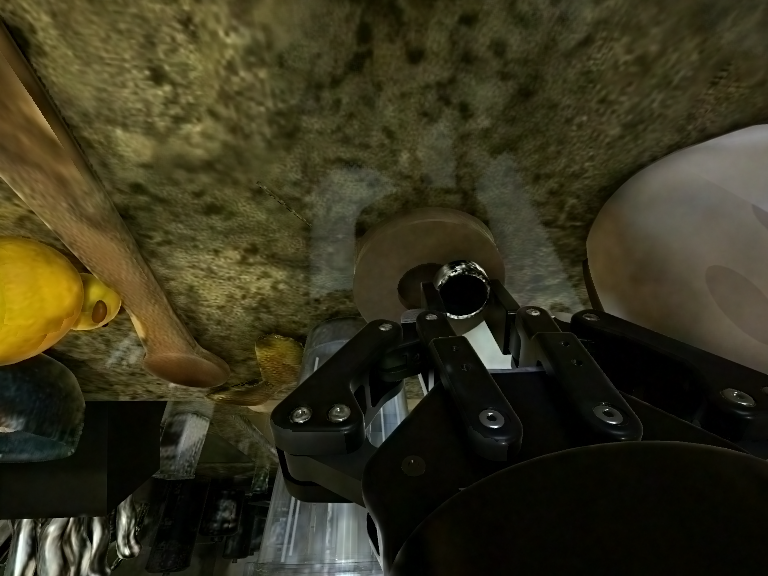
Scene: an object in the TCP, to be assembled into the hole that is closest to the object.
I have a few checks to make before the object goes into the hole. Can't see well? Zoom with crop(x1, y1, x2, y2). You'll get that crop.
crop(370, 170, 560, 360)
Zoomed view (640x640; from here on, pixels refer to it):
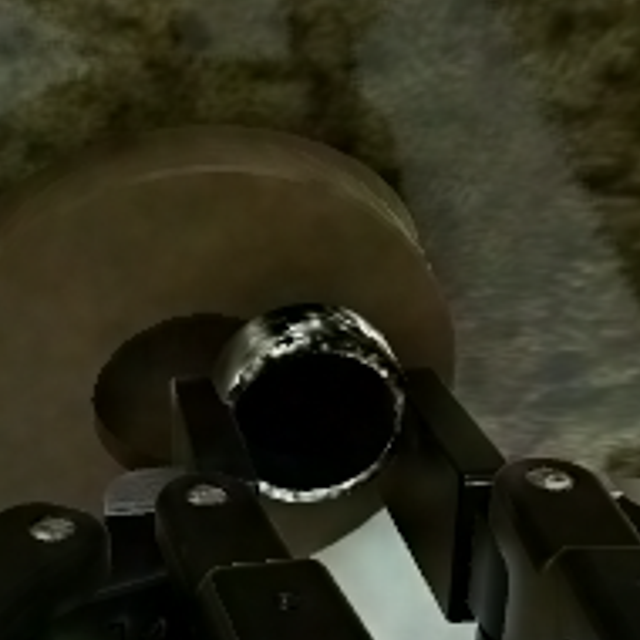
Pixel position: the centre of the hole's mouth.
[197, 405]
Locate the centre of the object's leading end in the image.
[300, 384]
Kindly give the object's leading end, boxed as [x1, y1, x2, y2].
[207, 302, 394, 459]
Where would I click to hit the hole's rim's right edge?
[302, 376]
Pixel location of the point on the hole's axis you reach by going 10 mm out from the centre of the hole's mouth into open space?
[205, 443]
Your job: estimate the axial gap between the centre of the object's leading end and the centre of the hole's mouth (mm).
2.7
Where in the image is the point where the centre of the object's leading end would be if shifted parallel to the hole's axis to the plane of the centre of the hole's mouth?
[296, 374]
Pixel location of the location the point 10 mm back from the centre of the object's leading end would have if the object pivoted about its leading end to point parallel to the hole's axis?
[313, 423]
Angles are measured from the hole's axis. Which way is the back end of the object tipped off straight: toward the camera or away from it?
The back end is tipped toward the camera.
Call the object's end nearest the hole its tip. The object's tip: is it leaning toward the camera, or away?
away
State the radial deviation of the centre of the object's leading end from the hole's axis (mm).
15.9
